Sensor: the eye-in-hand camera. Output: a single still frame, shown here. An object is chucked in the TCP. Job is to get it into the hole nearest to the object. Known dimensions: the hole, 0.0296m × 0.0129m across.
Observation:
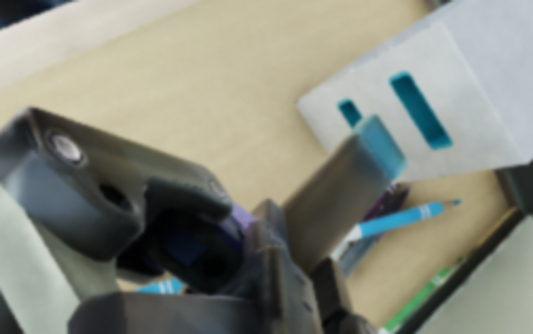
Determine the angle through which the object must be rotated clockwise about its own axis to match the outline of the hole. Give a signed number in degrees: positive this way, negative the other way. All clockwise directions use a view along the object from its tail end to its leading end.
-11
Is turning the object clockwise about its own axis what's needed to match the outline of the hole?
no
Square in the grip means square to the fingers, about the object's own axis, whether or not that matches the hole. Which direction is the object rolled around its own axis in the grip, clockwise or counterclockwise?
clockwise
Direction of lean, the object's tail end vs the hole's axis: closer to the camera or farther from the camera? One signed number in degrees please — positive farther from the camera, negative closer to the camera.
0
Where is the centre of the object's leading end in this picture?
(388, 138)
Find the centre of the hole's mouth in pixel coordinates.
(420, 111)
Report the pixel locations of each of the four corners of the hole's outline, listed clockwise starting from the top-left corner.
(389, 82), (408, 73), (451, 142), (430, 147)
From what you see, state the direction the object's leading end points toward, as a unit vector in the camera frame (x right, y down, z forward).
[0.64, -0.68, 0.37]
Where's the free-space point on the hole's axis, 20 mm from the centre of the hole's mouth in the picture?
(382, 141)
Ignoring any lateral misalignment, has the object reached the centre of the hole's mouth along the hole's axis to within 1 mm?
no
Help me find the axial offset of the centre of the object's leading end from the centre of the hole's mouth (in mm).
16.9 mm
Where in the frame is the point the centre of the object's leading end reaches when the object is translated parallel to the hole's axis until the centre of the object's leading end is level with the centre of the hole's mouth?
(420, 113)
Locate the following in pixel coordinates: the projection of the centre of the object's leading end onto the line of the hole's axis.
(388, 137)
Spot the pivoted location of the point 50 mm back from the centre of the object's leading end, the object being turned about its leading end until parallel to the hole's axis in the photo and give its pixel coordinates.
(284, 222)
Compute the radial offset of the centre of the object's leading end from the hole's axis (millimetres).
0.7 mm
